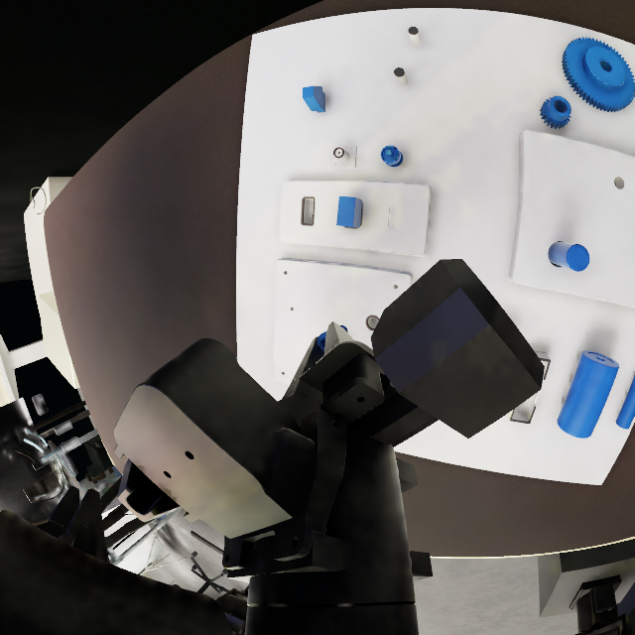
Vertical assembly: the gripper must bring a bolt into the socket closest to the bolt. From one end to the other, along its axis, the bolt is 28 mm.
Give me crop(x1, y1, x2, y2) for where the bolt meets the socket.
crop(310, 270, 410, 370)
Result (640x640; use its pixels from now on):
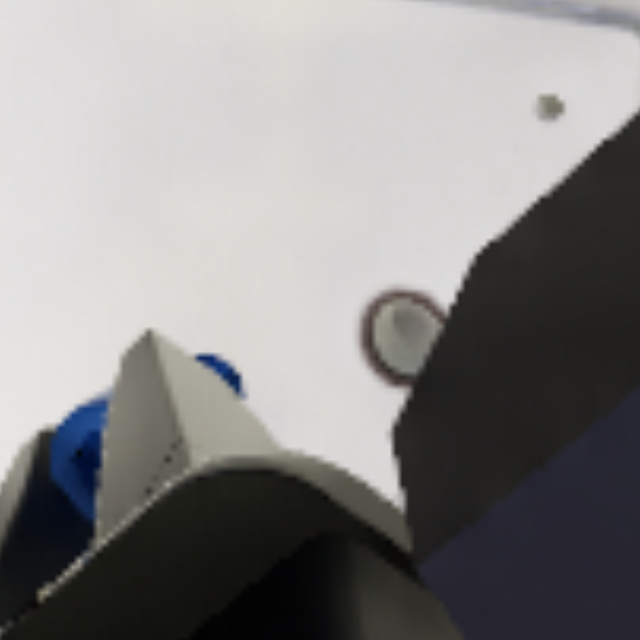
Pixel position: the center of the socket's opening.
[407, 339]
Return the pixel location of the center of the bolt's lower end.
[210, 388]
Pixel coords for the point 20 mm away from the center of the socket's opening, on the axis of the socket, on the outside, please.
[361, 386]
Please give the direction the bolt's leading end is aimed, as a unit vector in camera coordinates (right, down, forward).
[0.42, -0.22, 0.88]
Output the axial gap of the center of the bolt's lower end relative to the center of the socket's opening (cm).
3.0
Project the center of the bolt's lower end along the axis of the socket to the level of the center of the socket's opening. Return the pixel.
[295, 318]
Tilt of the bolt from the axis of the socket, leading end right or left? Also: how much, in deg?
Unclear from this view: somewhere between 25 degrees left and 35 degrees right. I'd look again from closer, or from another side.
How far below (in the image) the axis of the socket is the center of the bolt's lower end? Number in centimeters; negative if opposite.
-0.1
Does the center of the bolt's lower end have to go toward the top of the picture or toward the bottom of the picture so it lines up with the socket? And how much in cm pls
0.1 cm down
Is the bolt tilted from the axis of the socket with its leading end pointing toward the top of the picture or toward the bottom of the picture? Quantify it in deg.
Hard to tell from this view: probably between 11 degrees up and 49 degrees down. A closer look or another angle would help.
